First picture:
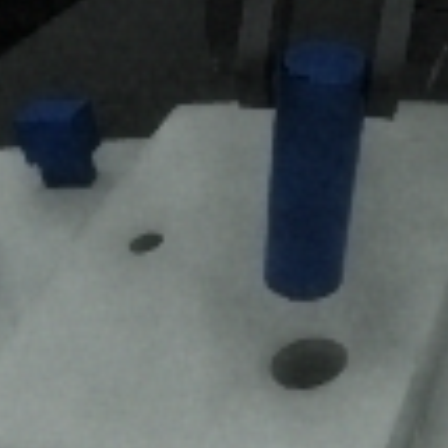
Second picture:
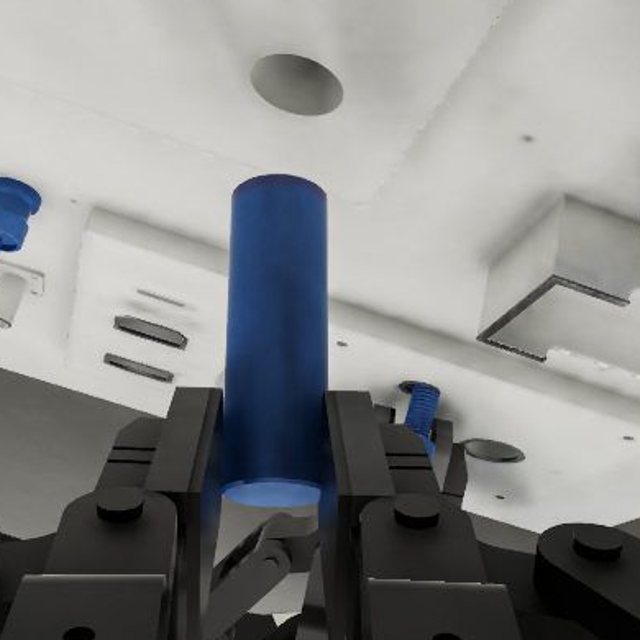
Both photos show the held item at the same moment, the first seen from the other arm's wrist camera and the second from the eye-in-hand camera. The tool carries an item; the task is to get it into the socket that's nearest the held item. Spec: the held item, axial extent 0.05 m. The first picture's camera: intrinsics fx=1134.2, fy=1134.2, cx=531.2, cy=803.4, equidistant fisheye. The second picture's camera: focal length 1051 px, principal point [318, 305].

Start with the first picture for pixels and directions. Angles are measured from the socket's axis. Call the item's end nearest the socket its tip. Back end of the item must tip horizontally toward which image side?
Left
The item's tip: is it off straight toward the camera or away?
Away, by 4°.
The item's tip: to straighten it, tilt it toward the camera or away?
Toward, by 4°.
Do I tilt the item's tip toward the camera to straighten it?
Yes.
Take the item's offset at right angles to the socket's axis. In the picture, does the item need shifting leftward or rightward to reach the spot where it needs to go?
It needs shifting leftward.
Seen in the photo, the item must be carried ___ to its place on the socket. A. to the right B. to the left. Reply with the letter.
B
